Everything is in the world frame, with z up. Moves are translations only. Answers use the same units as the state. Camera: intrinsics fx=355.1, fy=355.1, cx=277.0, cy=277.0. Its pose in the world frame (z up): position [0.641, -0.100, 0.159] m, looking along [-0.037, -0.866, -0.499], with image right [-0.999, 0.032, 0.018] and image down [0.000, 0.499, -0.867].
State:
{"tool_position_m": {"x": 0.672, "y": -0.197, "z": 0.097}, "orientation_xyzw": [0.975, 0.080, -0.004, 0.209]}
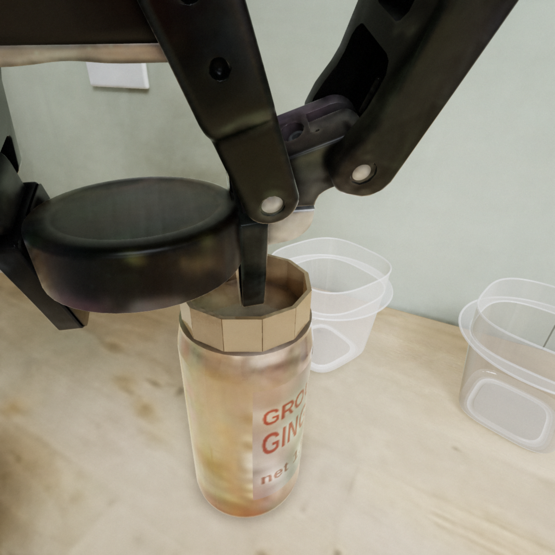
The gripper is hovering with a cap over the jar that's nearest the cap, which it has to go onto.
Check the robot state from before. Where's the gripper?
{"x": 0.672, "y": -0.197, "z": 0.097}
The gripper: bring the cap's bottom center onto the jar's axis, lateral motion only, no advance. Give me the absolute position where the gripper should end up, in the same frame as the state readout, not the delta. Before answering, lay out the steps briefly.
Now at {"x": 0.672, "y": -0.197, "z": 0.097}
Move by {"x": -0.024, "y": -0.016, "z": 0.000}
x: 0.672 - 0.024 = 0.648
y: -0.197 - 0.016 = -0.213
z: 0.097 + 0.000 = 0.097
Answer: {"x": 0.648, "y": -0.213, "z": 0.097}
